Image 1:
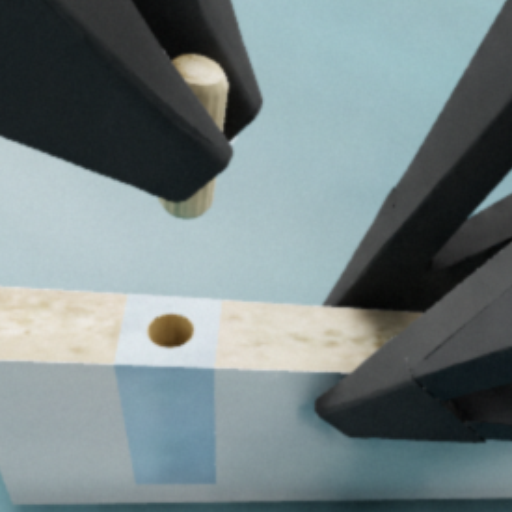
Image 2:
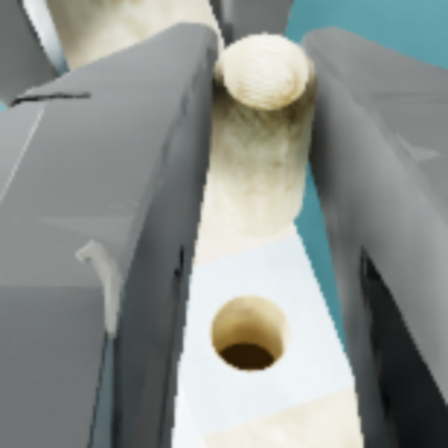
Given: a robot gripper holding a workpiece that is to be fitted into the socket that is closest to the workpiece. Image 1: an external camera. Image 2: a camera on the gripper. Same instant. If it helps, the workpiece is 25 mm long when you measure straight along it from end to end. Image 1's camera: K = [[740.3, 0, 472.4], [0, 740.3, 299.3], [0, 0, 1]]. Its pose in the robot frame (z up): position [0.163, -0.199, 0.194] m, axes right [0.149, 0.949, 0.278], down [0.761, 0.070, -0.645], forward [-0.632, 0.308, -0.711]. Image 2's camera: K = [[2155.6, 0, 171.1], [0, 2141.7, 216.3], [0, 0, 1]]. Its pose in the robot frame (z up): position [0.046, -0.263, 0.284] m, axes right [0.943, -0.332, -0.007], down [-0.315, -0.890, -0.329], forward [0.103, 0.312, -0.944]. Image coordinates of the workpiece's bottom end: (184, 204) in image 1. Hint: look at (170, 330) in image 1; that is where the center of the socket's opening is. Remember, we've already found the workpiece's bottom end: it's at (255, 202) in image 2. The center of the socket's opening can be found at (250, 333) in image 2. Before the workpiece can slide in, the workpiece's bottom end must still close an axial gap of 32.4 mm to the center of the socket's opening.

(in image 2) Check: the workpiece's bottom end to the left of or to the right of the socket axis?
Left
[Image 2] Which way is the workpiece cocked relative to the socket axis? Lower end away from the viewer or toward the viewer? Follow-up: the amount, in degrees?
Toward, 3.9°
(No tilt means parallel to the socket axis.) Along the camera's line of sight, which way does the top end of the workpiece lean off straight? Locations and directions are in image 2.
Away from the camera
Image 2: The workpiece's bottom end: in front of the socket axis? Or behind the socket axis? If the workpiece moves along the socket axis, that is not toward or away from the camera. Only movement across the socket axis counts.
Behind
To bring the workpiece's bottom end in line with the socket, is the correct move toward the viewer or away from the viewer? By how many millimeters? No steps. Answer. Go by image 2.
Toward, 2.3 mm
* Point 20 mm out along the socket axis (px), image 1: (169, 256)
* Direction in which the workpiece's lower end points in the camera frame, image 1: [-0.34, 0.62, 0.71]
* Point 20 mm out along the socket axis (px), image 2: (256, 272)
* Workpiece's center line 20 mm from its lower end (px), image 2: (263, 99)
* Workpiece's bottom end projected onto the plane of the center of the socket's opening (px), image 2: (245, 310)
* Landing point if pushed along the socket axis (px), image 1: (184, 332)
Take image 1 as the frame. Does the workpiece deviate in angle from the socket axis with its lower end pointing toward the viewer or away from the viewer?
Away
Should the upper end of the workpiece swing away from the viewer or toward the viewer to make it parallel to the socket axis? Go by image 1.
Away
